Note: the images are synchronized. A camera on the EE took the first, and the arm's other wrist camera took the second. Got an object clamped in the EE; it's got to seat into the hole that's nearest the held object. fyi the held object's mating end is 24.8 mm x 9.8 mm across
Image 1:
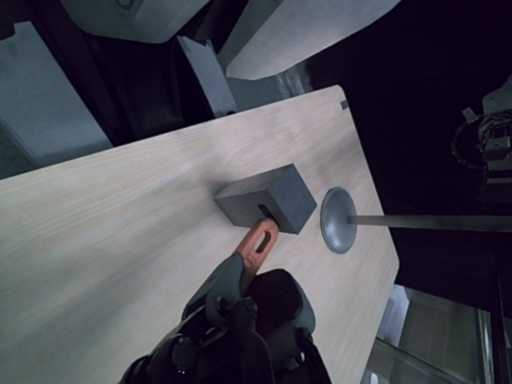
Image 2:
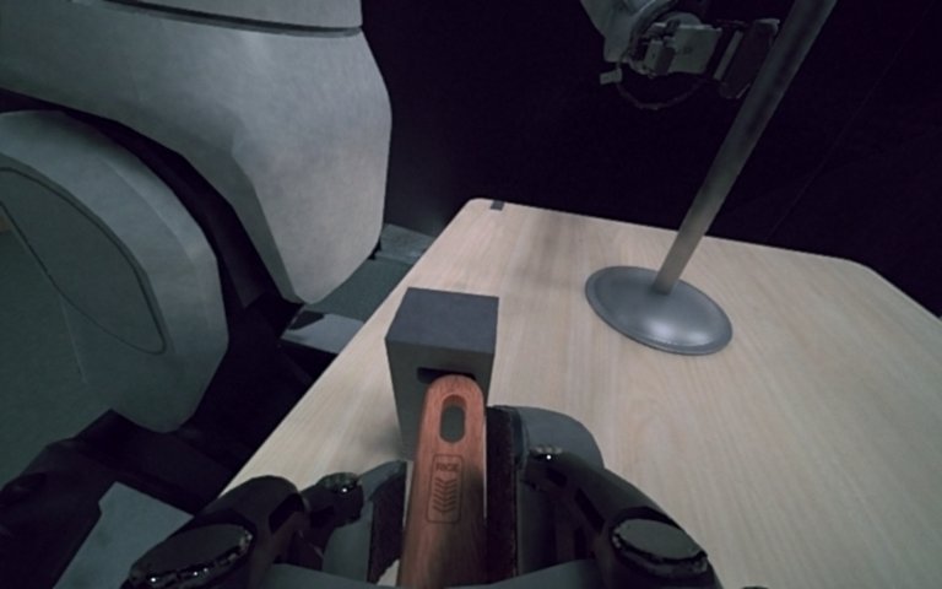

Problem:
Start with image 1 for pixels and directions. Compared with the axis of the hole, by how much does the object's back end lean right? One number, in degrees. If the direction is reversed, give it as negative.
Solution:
4
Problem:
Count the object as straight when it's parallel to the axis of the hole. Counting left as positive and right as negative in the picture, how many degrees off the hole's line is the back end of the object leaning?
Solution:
-4°
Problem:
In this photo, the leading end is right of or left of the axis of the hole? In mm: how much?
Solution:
Right, 5.7 mm
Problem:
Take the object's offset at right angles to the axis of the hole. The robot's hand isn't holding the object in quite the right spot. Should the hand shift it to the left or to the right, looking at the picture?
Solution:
It should shift it to the left.
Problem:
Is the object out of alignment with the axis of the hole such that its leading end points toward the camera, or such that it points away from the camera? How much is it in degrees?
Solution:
Toward, 4 degrees
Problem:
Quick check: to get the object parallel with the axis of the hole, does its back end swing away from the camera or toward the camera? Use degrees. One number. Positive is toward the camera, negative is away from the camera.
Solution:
4
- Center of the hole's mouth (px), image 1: x=268, y=216
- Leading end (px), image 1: x=272, y=221
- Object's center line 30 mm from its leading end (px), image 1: x=253, y=250
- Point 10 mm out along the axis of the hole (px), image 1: x=262, y=224
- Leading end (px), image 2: x=455, y=379
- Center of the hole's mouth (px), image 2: x=445, y=378
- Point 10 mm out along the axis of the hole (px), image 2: x=441, y=397
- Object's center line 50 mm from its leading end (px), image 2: x=446, y=509
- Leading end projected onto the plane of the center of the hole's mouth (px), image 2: x=456, y=375
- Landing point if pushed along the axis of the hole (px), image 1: x=273, y=220
